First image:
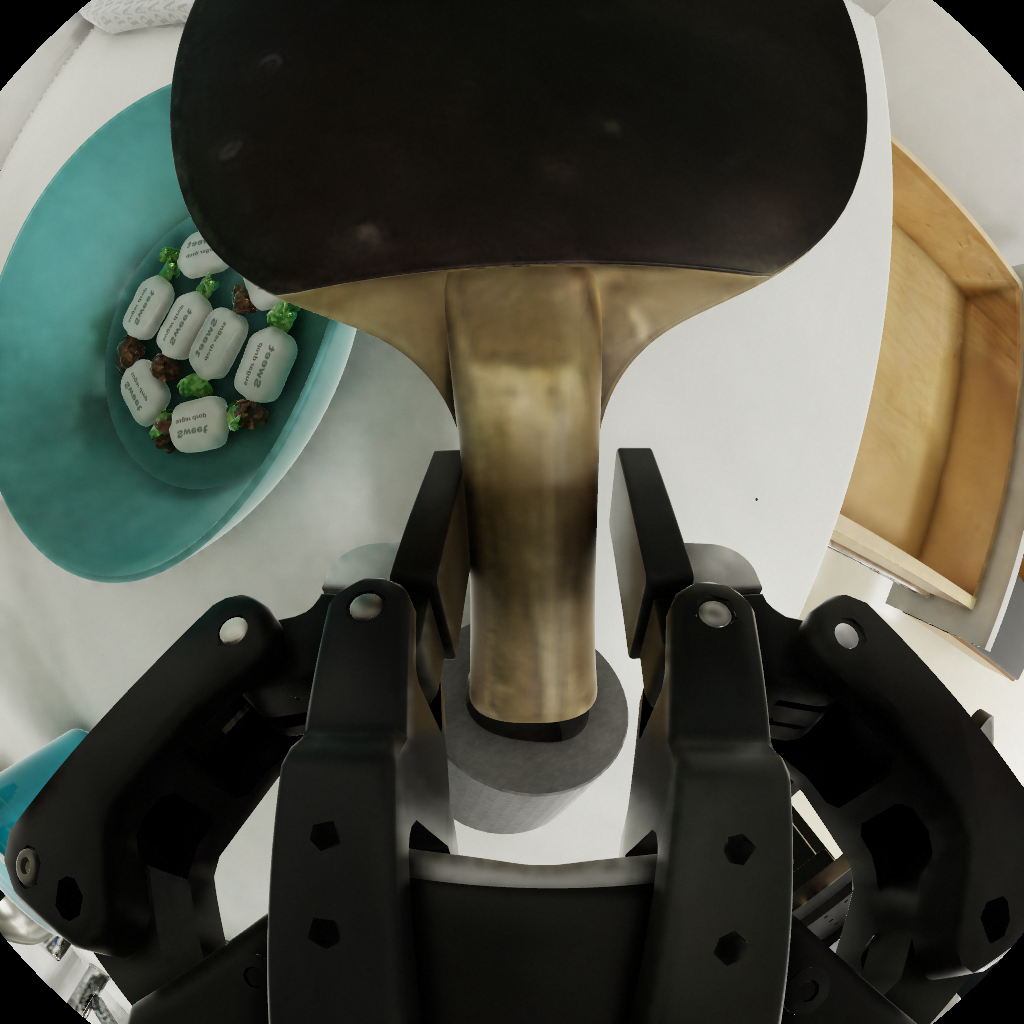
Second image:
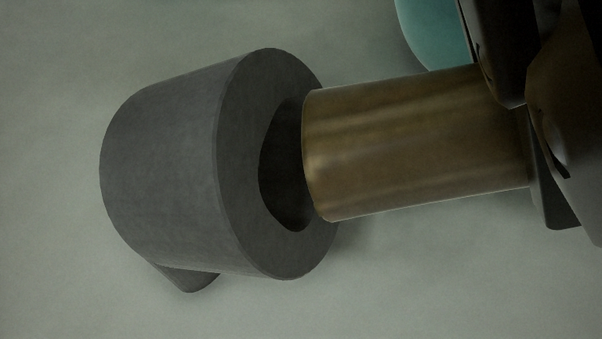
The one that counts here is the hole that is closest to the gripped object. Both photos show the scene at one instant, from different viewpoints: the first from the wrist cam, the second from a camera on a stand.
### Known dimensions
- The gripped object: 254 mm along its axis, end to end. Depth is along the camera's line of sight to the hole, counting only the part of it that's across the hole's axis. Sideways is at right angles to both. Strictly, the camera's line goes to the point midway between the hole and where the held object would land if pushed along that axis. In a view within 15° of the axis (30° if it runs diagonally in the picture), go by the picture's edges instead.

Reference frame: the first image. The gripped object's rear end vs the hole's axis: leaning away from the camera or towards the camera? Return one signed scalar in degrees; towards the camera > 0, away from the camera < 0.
-5
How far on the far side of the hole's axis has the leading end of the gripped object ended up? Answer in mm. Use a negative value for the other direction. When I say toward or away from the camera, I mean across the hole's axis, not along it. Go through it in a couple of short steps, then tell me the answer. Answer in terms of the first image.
The first image: leading end at (533, 689), hole at (529, 695)
The second image: leading end at (314, 155), hole at (297, 162)
Let g be the gap along the axis, d the offset away from the first image's camera, and s the offset to the right in the first image
s ≈ 0.3 mm
In the first image it looks 2.0 mm out along the axis: 0.56 g + 0.83 d = 2.0
In the second image it looks 4.5 mm out along the axis: 0.84 g + 0.27 d - 0.46 s = 4.5
Solving: g = 6.1 mm, d = -1.7 mm
Answer: -1.7
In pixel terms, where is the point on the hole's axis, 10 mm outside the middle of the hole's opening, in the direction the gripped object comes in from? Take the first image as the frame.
(538, 676)
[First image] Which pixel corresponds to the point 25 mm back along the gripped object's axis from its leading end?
(532, 616)
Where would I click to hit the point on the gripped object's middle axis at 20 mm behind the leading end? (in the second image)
(394, 141)
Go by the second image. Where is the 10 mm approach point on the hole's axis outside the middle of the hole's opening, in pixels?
(330, 159)
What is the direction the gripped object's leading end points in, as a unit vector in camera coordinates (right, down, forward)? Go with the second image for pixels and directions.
[-0.95, 0.17, 0.25]
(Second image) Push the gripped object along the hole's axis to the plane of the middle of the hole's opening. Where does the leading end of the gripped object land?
(294, 158)
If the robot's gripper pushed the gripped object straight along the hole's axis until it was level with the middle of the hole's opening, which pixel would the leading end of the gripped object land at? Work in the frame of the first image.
(528, 700)
